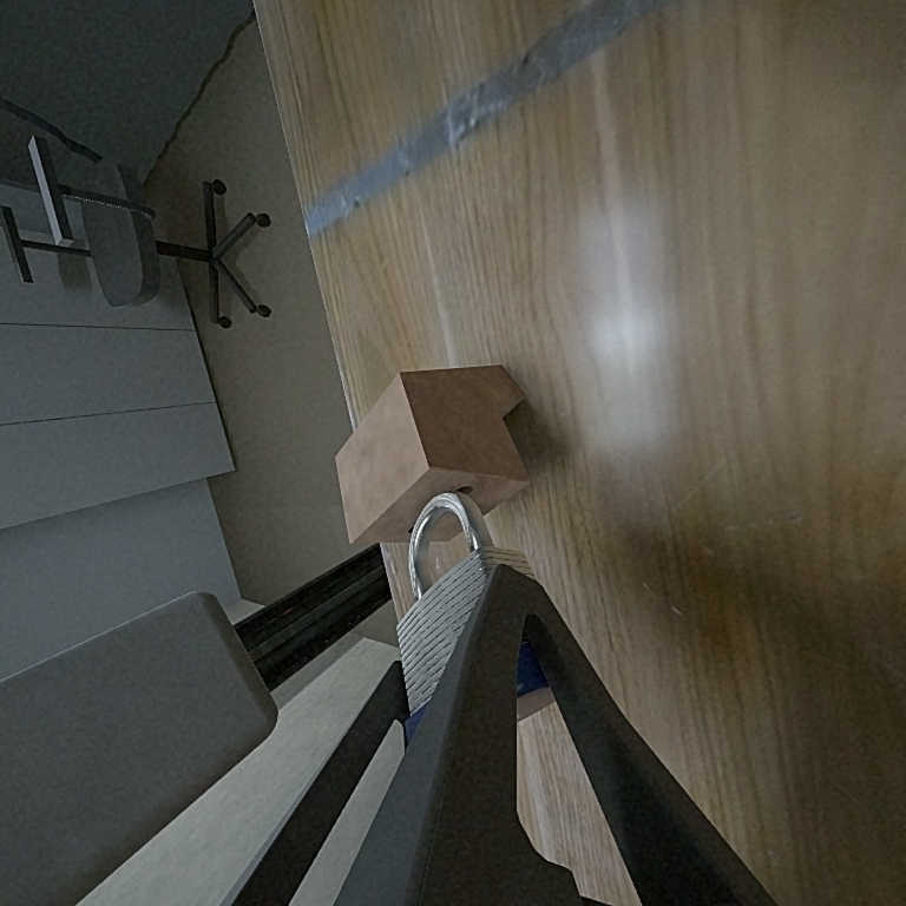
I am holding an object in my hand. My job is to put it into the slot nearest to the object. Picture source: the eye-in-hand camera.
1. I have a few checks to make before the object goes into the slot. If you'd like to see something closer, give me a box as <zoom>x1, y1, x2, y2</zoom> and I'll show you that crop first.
<zoom>230, 360, 550, 680</zoom>
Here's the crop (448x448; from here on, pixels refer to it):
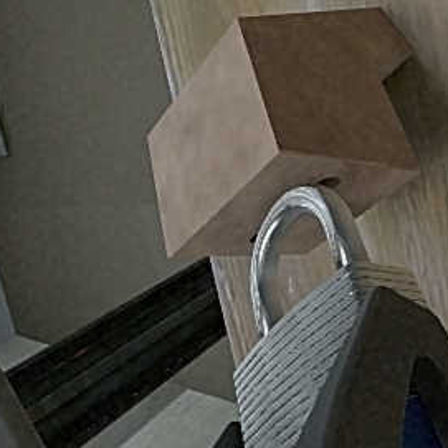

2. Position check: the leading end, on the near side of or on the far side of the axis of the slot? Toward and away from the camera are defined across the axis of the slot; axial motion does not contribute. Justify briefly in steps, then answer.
Leading end at (282, 201), slot at (292, 212)
Gap along the axis ≈ 2.1 mm
Pushed straight in, it lands at (280, 194)
Its miss has a component of 20.7 px to the near side
Scale that way ≈ 1.34 px/mm
Offset = 20.7 / 1.34 = 15.4 mm
So: Near side

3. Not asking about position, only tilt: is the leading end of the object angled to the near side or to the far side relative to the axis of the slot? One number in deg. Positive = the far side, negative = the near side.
13

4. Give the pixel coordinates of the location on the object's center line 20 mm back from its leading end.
(299, 261)

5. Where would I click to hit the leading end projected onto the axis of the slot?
(294, 218)
